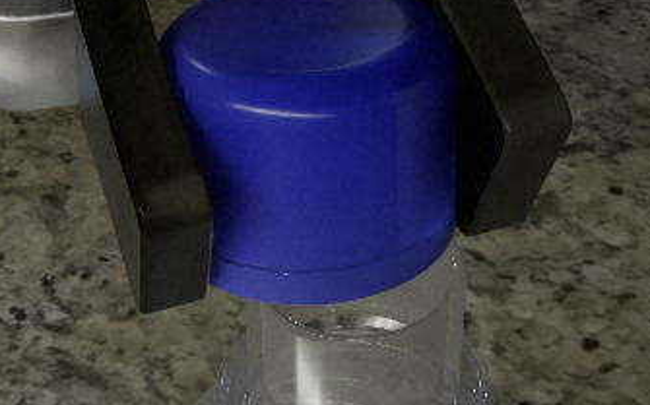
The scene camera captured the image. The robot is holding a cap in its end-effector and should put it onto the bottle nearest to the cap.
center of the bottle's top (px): (354, 269)
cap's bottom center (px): (313, 220)
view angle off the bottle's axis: 49.4°
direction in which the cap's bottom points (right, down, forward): [0.06, 0.82, 0.56]
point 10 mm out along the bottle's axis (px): (355, 198)
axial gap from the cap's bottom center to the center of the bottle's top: 8.1 mm
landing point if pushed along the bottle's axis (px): (313, 277)
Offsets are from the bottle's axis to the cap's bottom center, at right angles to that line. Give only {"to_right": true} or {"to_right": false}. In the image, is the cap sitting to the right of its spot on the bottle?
{"to_right": false}
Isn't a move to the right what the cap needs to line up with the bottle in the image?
Yes
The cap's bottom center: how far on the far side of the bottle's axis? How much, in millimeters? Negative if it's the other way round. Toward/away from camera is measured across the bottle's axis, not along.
-1.4
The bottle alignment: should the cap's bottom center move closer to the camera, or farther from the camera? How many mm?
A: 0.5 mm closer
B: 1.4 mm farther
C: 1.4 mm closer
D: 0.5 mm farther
B
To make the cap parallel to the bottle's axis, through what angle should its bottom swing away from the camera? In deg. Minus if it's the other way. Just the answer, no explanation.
+4.8
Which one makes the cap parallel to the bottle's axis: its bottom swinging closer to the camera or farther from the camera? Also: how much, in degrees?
4.8° farther
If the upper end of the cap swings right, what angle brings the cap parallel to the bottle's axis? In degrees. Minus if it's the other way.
+2.1
